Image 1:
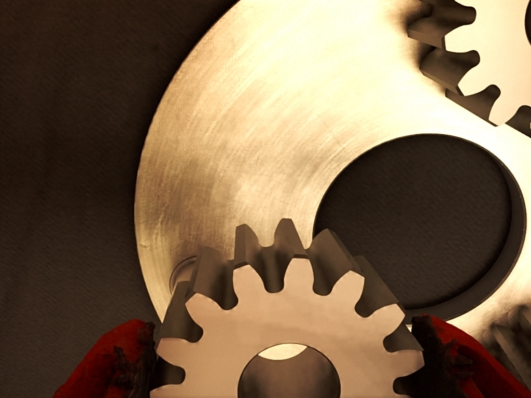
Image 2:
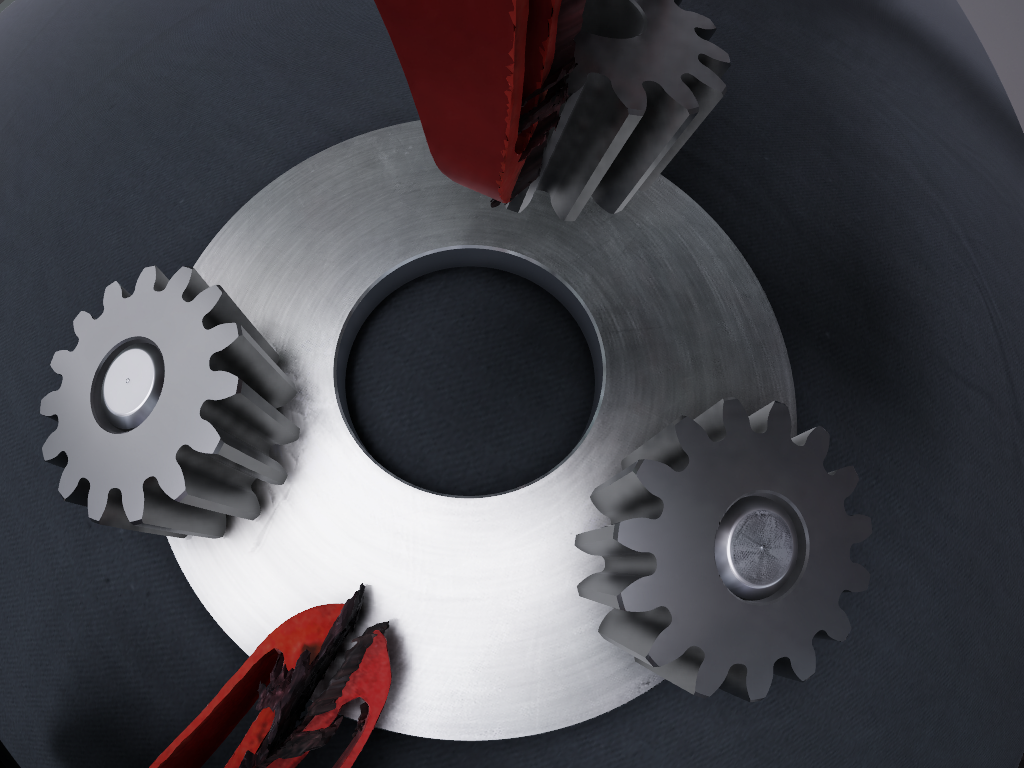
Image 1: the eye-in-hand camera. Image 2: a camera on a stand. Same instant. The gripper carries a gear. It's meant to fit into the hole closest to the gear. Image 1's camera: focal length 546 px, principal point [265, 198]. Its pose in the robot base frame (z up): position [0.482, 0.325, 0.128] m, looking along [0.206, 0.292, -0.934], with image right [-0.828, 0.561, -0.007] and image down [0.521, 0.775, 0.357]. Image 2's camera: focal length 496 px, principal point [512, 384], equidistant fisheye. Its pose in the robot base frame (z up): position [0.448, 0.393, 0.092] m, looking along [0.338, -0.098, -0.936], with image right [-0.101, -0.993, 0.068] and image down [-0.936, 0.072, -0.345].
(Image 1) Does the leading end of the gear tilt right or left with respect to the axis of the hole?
left
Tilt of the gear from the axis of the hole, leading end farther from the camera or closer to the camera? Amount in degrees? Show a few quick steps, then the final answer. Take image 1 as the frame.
Leading end at [278, 323]
20 mm back along its center line: [286, 373]
If it were straight, that would be at [280, 393]
The difference has a component of 16.6 px closer to the camera
At about 5.15 px/mm, that's 16.6 / 5.15 = 3.2 mm
Its rear end leans asin(3.2 / 20) = 9° that way, so its leading end points farther from the camera
Final answer: farther, 9°
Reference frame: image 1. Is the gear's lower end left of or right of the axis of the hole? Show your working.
Leading end at [278, 323], hole at [418, 237]
Gap along the axis ≈ 28.9 mm
Pushed straight in, it lands at [276, 256]
Its miss has a component of 141.7 px left
Scale that way ≈ 4.13 px/mm
Offset = 141.7 / 4.13 = 34.3 mm
Final answer: left
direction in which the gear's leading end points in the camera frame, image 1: [-0.04, -0.18, 0.98]
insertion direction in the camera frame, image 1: [0.01, -0.36, 0.93]
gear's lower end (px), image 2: [544, 119]
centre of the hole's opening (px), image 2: [469, 358]
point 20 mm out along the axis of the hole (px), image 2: [467, 305]
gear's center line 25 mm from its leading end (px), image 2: [592, 6]
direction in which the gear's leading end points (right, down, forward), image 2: [-0.21, 0.21, 0.96]
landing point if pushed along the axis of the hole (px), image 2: [528, 221]
